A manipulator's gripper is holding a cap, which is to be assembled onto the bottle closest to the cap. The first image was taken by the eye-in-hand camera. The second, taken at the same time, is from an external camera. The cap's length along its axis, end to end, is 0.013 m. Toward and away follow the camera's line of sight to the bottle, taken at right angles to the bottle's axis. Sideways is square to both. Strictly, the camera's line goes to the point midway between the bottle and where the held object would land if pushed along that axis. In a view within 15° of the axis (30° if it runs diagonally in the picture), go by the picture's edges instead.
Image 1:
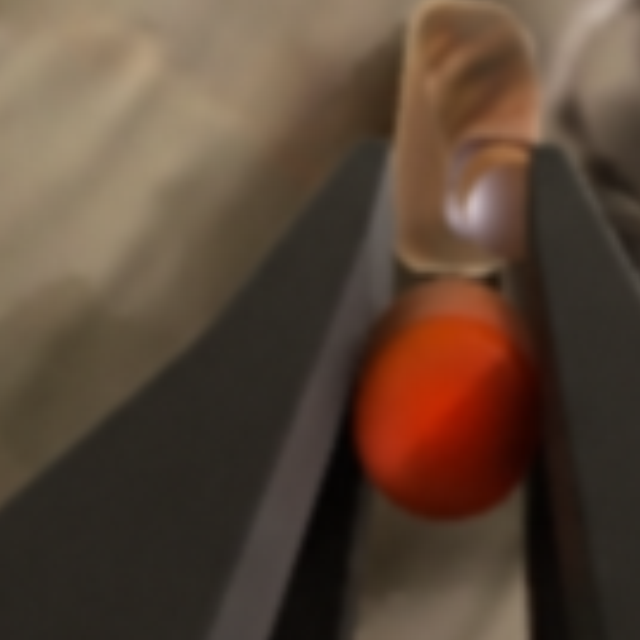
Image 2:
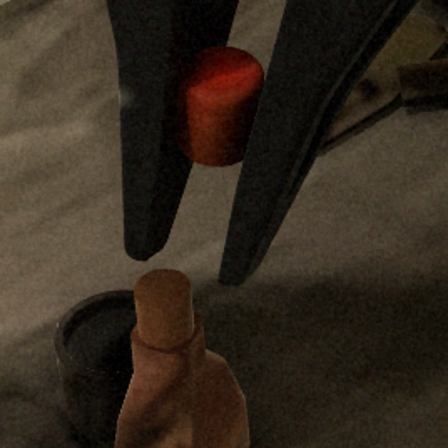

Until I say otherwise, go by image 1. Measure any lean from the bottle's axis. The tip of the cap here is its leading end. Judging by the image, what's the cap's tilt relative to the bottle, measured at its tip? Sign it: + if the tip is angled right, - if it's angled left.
4°

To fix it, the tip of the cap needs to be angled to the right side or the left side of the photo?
It needs to be angled to the left side.

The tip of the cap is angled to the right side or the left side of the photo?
It is angled to the right side.

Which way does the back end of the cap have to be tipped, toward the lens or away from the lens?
Away from the lens

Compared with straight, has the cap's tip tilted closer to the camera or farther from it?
Farther from the camera.

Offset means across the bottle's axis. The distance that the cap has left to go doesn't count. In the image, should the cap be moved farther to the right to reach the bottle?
Yes
